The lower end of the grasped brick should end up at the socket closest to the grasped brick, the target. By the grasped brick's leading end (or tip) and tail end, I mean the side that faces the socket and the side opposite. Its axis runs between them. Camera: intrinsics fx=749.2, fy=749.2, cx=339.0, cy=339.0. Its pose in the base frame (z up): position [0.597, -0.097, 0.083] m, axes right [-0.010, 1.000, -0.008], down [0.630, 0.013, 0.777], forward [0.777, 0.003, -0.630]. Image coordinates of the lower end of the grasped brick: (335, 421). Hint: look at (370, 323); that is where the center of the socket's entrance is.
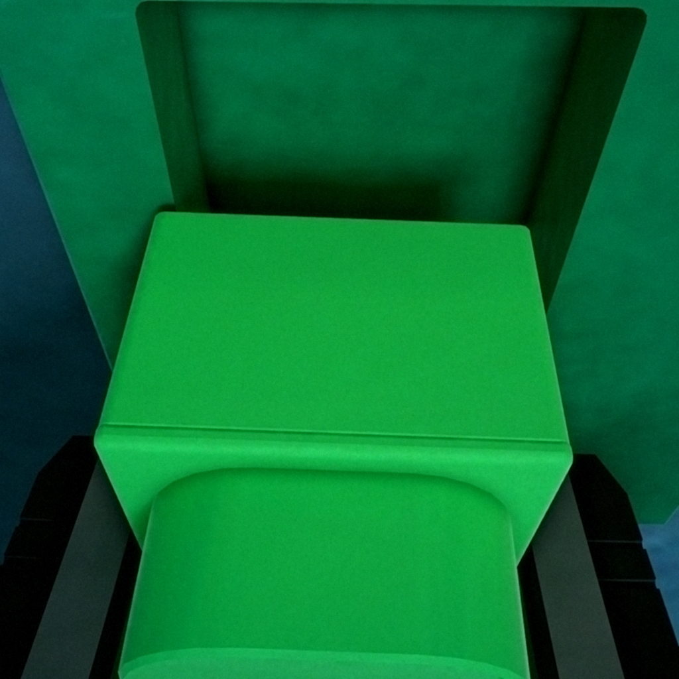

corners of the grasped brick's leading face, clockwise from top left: (153, 210), (532, 224), (437, 539), (225, 531)
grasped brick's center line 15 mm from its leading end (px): (330, 542)
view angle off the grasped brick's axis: 58 degrees
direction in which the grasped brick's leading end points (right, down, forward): [0.03, -0.78, 0.63]
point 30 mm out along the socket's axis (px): (377, 619)
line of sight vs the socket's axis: 50 degrees
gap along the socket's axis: 1.7 mm
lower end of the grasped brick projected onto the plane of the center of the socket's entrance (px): (335, 409)
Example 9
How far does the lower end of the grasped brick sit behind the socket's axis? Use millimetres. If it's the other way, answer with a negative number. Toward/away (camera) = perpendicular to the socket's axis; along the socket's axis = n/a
15.8
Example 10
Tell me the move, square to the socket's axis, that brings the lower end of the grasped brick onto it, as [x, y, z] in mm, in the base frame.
[-15.9, 3.5, 0.0]
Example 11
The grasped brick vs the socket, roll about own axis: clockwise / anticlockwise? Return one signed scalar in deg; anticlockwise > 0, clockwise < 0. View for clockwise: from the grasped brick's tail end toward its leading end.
-1
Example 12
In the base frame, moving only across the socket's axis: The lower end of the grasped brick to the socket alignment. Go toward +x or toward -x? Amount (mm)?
15.9 mm -x
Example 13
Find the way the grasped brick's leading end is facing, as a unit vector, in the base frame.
[-0.01, 0.02, -1.00]
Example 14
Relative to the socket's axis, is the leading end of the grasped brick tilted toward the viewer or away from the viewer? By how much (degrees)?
0 degrees
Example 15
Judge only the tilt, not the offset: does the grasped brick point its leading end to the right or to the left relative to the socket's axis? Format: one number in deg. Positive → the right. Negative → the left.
1
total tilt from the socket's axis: 1 degree
